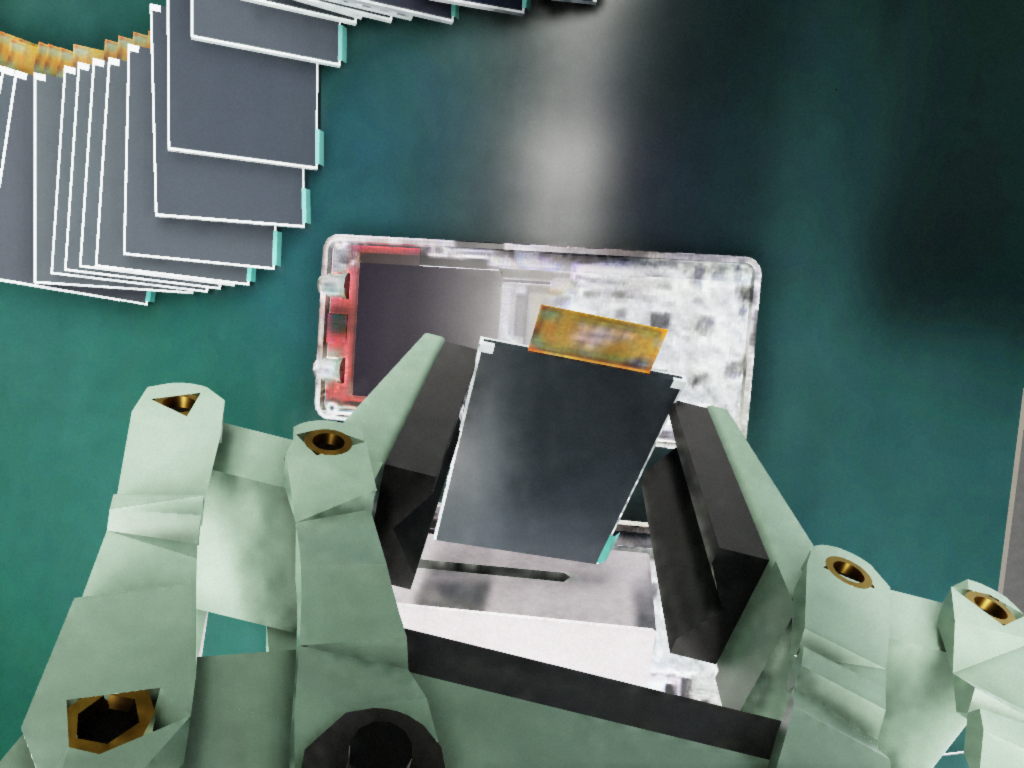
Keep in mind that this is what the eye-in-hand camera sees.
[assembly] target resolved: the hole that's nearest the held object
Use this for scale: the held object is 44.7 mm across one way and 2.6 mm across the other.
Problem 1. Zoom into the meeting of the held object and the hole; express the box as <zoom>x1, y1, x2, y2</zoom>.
<zoom>300, 170, 820, 690</zoom>
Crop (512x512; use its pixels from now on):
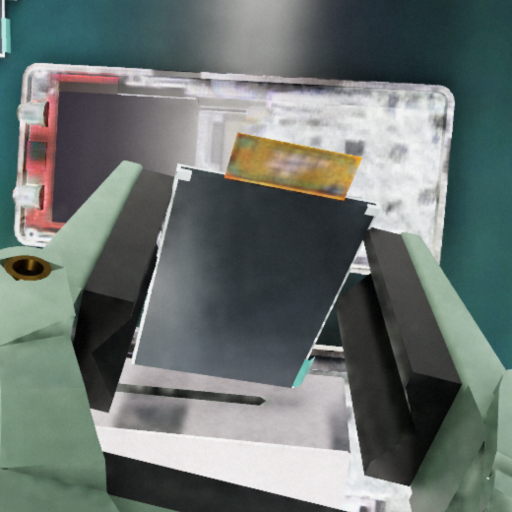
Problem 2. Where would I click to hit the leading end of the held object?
(217, 375)
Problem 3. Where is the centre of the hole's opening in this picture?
(182, 393)
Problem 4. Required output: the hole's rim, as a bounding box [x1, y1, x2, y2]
[100, 382, 266, 404]
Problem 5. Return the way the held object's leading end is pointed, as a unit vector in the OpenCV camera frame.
[-0.21, 0.78, 0.60]
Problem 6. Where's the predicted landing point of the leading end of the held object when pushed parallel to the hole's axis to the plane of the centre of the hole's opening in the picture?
(216, 405)
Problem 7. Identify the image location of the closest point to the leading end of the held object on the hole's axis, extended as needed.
(181, 363)
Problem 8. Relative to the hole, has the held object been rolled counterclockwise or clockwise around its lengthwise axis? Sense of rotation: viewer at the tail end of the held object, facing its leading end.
counterclockwise
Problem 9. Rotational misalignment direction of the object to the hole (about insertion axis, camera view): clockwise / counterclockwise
counterclockwise
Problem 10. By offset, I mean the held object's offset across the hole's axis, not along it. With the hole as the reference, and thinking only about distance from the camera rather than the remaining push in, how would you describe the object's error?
Closer to the camera than the target
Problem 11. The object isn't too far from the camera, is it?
No, it isn't.
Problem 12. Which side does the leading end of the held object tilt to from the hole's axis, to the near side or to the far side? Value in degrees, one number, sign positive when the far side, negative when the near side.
9
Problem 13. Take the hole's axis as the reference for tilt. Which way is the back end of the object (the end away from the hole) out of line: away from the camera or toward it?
Toward it
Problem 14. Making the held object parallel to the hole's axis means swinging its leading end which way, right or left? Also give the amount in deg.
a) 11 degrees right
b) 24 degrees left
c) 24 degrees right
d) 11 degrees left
a
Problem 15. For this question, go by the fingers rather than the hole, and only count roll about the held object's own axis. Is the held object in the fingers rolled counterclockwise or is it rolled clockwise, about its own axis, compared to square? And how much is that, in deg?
counterclockwise, 7 degrees
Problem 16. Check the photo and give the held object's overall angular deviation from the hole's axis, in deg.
14 degrees
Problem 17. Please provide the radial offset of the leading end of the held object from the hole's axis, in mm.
10.2 mm
